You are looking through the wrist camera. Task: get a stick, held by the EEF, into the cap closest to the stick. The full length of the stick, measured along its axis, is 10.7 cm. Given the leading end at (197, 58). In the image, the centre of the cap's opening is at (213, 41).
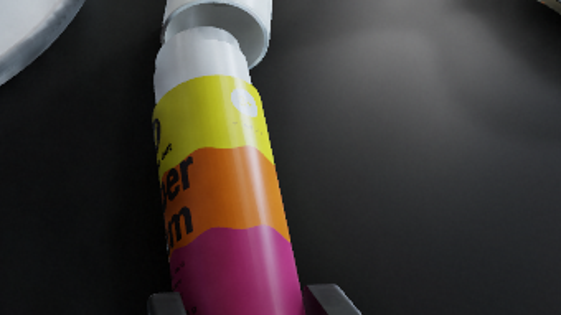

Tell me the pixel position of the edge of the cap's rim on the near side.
(220, 2)
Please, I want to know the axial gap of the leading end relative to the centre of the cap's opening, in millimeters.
4.4 mm
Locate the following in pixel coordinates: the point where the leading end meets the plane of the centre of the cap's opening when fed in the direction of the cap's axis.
(199, 46)
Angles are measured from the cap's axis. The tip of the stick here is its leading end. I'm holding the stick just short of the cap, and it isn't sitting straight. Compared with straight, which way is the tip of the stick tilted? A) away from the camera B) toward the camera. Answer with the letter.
A
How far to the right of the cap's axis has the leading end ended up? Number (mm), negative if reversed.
-3.9
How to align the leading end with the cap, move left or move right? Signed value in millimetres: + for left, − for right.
-3.9
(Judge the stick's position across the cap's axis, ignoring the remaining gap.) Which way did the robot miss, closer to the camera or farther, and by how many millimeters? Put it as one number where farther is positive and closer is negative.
+2.6 mm
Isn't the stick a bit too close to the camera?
No
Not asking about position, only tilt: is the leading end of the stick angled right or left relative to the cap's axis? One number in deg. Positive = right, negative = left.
-13.2
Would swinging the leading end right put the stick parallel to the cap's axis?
yes
